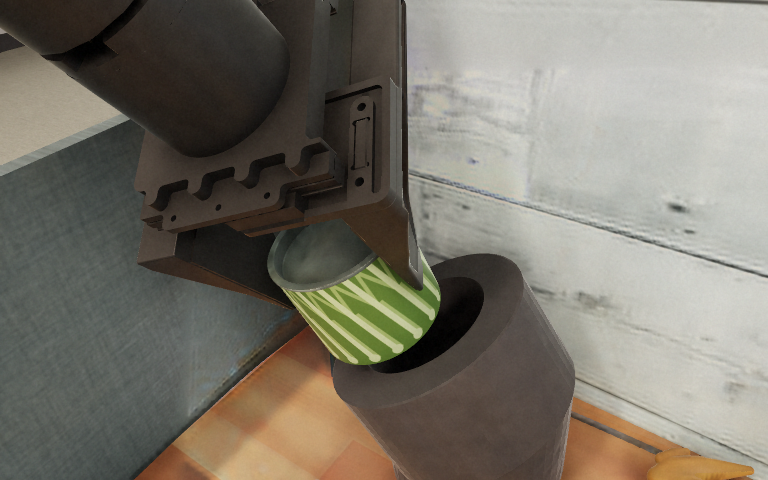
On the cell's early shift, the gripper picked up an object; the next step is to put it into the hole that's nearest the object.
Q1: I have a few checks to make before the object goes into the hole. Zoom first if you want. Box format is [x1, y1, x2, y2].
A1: [230, 150, 560, 480]
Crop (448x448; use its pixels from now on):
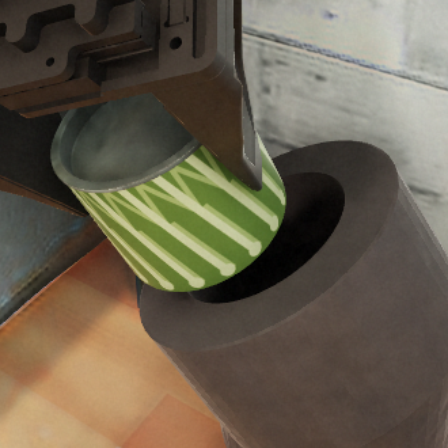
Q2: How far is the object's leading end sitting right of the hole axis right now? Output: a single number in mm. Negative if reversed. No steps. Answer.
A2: -14
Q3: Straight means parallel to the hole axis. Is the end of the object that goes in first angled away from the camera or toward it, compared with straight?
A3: away
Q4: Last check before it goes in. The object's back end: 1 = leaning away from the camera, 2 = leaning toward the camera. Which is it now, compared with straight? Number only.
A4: 2
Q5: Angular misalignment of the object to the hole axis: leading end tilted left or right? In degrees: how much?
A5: 3° left
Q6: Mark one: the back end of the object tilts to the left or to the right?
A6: right
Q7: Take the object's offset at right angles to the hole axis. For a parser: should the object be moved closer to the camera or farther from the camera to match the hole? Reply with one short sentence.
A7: It should be moved closer to the camera.
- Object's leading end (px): (204, 219)
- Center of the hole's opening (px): (261, 233)
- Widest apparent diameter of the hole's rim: 187 px
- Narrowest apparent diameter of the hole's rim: 91 px
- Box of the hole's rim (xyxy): [183, 172, 344, 303]
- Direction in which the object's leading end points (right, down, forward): [0.40, 0.70, 0.59]
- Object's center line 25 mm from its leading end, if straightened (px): (168, 169)
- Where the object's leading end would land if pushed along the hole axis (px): (224, 246)
